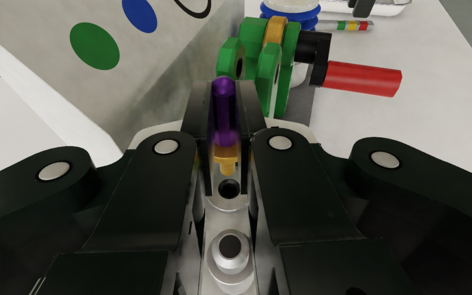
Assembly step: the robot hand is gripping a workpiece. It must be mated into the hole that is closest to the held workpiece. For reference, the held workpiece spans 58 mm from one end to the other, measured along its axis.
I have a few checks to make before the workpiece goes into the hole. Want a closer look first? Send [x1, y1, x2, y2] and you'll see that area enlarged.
[190, 130, 290, 230]
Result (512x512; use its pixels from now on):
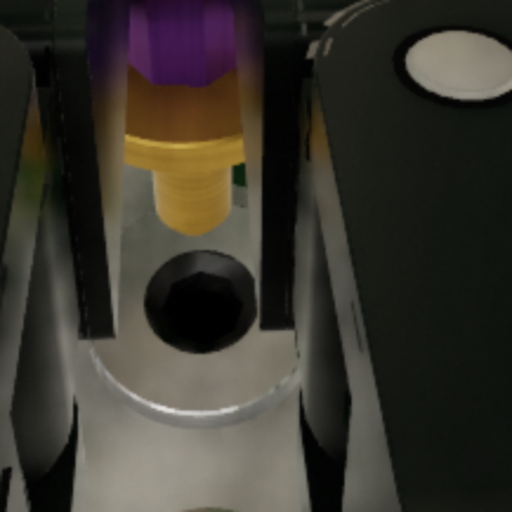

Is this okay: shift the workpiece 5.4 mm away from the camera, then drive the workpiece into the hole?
No. That move goes the wrong way. Tilt the workpiece's back end 2° towards the camera, pivoting on its leading end. Shift the workpiece 5.4 mm towards the camera. Then push it straight in.
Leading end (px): (194, 217)
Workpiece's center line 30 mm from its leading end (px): (184, 22)
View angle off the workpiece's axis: 34°
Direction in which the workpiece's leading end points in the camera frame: [0.00, 0.65, 0.76]
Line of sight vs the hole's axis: 28°
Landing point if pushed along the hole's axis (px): (198, 256)
